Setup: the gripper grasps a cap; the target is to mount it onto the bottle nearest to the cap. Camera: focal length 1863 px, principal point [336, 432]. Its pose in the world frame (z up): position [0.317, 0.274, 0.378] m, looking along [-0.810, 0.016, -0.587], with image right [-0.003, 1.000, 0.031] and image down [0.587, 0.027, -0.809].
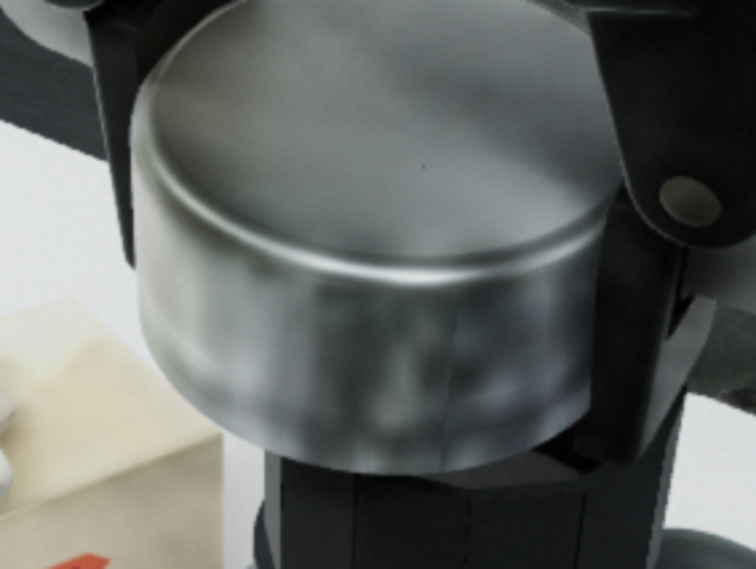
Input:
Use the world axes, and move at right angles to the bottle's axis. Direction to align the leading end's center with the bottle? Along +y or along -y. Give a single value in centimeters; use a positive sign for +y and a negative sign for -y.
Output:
1.01
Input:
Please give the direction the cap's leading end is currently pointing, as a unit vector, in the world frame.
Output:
[-0.16, -0.01, -0.99]
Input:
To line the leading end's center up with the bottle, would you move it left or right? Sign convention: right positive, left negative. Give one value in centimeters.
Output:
1.00
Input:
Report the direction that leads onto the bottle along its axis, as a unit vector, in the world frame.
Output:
[0.00, 0.00, -1.00]
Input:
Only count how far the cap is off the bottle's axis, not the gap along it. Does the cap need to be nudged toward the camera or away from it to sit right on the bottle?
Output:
Away from it
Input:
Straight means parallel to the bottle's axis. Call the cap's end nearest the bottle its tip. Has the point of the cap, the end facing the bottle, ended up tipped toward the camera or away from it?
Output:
Away from it
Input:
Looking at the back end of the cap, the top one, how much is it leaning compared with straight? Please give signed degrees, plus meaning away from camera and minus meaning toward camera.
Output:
-9.2°
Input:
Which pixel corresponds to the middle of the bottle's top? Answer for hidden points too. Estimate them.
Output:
[476, 372]
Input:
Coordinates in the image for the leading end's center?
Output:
[384, 299]
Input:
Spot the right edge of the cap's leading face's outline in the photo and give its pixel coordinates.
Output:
[630, 319]
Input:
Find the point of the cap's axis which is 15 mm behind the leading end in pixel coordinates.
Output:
[392, 181]
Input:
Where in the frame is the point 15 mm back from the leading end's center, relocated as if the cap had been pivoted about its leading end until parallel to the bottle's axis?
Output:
[391, 167]
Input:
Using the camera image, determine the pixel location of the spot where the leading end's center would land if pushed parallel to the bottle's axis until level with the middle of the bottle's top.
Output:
[380, 371]
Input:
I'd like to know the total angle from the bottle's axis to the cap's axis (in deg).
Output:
9.2
